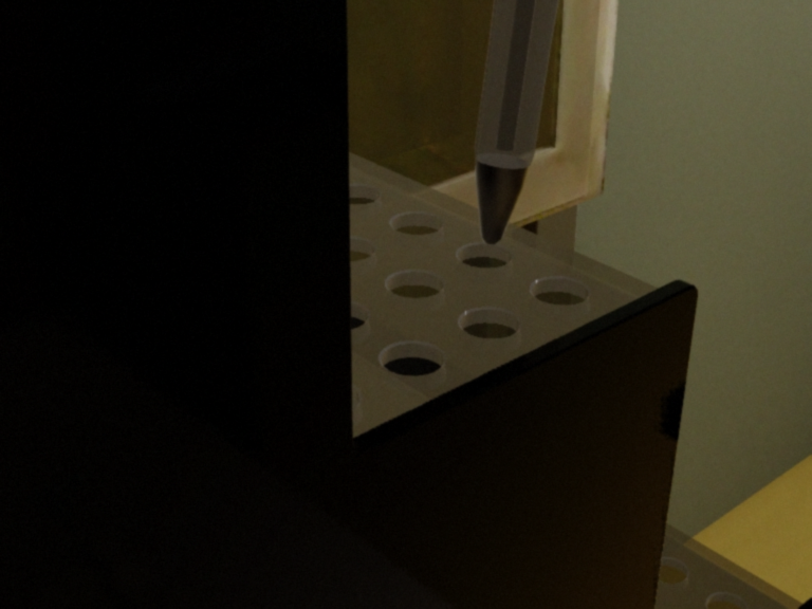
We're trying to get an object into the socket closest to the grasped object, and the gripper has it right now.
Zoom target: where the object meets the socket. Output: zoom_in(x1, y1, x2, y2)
zoom_in(280, 0, 680, 400)
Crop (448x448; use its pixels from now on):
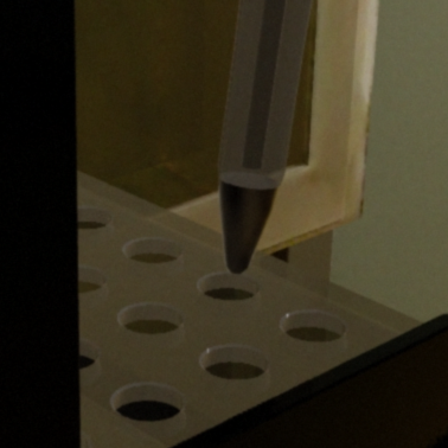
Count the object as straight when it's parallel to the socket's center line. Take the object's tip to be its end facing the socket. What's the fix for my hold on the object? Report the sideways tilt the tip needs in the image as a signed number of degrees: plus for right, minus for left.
6.3°
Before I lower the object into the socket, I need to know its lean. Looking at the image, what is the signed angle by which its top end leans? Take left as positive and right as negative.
-6.3°
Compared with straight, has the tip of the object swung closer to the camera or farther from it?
closer
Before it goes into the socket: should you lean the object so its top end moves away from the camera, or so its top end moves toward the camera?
toward
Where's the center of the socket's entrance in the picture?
(235,361)
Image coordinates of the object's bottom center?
(235,271)
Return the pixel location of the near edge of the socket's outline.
(234,378)
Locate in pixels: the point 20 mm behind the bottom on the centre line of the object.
(253,148)
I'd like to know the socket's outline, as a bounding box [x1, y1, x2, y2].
[202, 345, 268, 378]
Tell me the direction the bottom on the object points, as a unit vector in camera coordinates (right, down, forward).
[-0.11, 0.92, 0.37]
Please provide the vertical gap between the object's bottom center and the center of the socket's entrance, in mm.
16.2
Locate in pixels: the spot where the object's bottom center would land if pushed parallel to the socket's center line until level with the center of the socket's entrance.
(233,360)
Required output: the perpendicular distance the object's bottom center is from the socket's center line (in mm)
0.6
